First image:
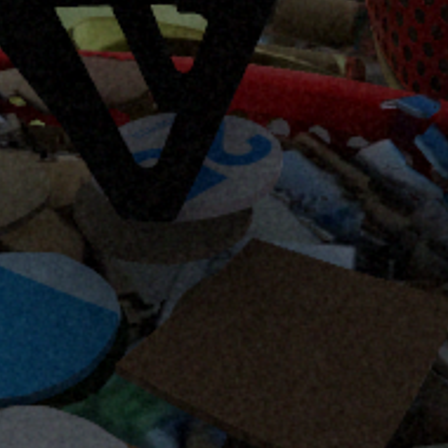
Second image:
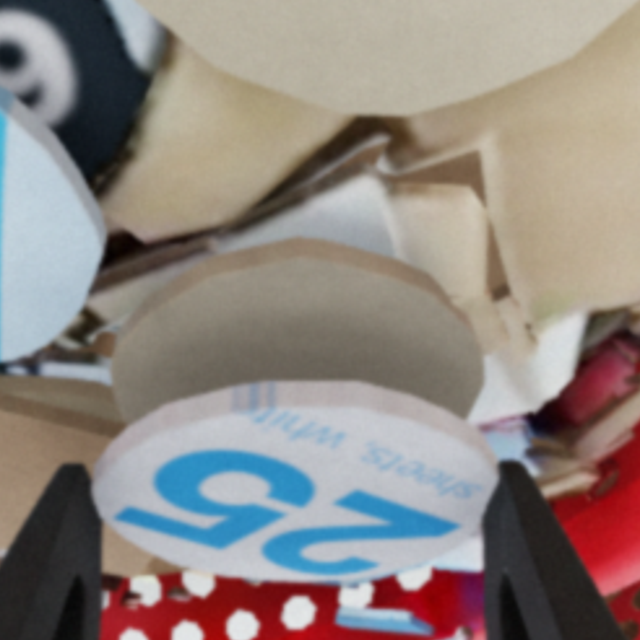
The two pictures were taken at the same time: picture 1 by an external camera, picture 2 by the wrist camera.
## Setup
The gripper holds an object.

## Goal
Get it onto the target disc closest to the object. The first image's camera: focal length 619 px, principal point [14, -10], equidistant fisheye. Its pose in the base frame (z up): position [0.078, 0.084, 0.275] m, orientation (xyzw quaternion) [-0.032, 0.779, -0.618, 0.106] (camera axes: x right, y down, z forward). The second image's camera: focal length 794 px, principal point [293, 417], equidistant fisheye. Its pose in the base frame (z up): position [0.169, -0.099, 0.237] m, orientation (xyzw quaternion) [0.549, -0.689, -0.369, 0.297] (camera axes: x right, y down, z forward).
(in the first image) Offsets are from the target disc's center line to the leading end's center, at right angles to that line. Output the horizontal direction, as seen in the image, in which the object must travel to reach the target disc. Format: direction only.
left

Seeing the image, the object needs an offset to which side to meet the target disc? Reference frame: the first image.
The left

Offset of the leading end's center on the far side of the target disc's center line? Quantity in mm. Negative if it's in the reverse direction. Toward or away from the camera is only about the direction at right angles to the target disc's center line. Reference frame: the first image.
-1.5

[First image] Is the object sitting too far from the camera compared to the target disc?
No

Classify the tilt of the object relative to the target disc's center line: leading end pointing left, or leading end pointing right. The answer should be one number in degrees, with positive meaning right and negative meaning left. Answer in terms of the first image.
-1.0

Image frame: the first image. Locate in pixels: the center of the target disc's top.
[164, 199]

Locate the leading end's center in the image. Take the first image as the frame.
[185, 164]

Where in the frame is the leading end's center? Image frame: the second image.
[295, 491]

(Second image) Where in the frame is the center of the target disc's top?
[296, 394]

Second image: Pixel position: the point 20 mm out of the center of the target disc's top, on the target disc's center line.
[297, 515]

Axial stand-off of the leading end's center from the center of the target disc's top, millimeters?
12.6 mm

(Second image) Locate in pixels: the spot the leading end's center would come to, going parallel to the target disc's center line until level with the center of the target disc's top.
[294, 419]

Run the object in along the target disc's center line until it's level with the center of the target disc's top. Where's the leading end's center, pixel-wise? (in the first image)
[185, 200]
